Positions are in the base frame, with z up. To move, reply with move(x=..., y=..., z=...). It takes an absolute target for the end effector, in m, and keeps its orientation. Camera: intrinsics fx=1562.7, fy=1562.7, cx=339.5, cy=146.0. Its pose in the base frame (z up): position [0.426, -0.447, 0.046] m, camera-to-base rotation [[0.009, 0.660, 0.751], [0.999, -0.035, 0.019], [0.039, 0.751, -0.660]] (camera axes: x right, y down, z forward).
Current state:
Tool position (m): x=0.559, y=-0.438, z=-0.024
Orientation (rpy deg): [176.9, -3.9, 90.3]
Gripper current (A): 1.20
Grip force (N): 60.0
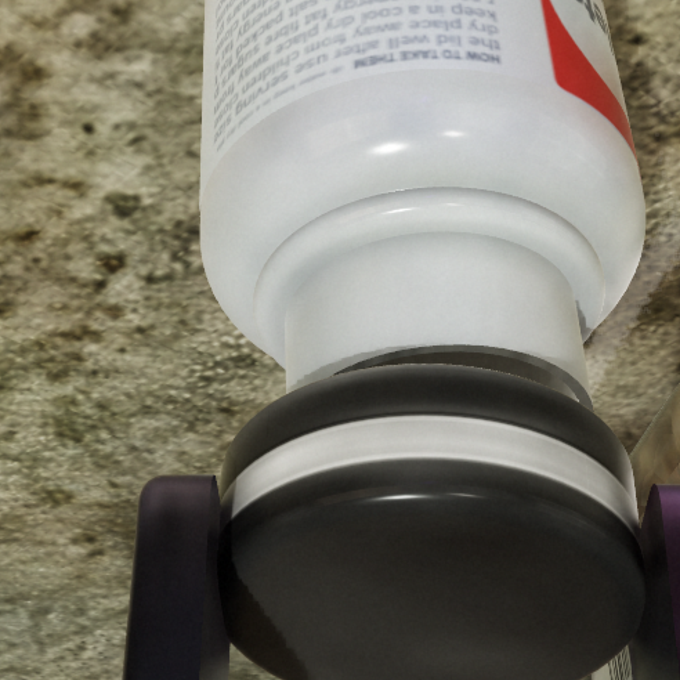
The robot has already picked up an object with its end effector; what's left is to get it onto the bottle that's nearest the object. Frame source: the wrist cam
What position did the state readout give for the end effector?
x=0.559, y=-0.438, z=-0.024
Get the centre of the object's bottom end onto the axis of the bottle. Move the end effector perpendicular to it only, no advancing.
move(x=0.563, y=-0.436, z=-0.024)
